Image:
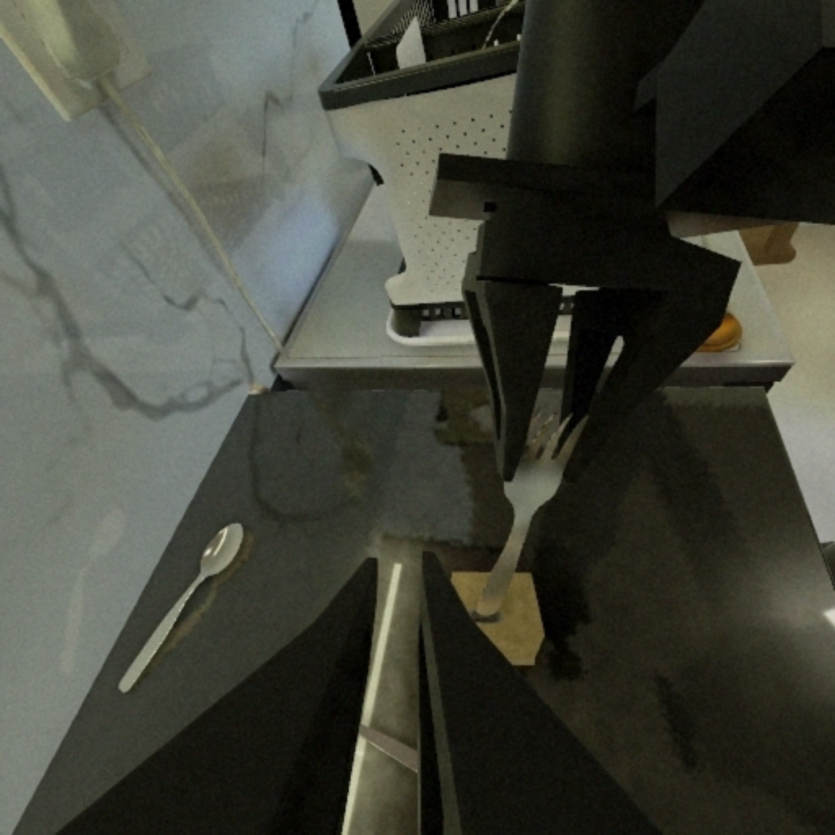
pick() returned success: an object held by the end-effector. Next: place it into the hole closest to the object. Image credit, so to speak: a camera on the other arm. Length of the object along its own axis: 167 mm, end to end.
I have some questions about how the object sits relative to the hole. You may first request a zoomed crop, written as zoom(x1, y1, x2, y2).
zoom(420, 540, 590, 710)
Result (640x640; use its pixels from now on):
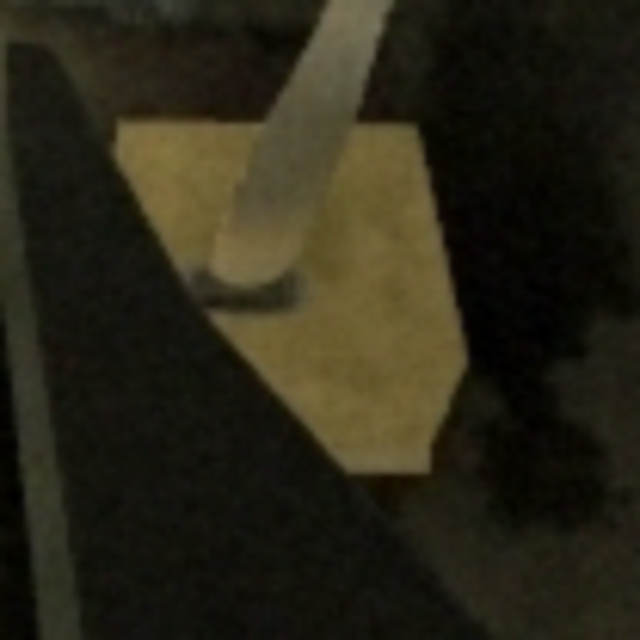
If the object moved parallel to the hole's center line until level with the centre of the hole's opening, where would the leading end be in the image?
(240, 289)
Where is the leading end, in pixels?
(241, 283)
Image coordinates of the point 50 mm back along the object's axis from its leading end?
(299, 146)
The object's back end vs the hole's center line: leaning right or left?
right
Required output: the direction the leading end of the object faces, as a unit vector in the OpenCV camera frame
[-0.05, 0.72, 0.69]
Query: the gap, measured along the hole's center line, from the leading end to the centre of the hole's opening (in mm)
2.2 mm
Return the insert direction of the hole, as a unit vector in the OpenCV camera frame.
[0.00, 0.78, 0.63]
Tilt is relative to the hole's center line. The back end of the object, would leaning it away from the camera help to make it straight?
Yes
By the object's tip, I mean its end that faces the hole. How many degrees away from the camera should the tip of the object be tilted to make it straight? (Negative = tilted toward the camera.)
-4°
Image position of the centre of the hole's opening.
(243, 288)
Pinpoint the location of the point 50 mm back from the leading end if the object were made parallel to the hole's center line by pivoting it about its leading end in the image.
(279, 115)
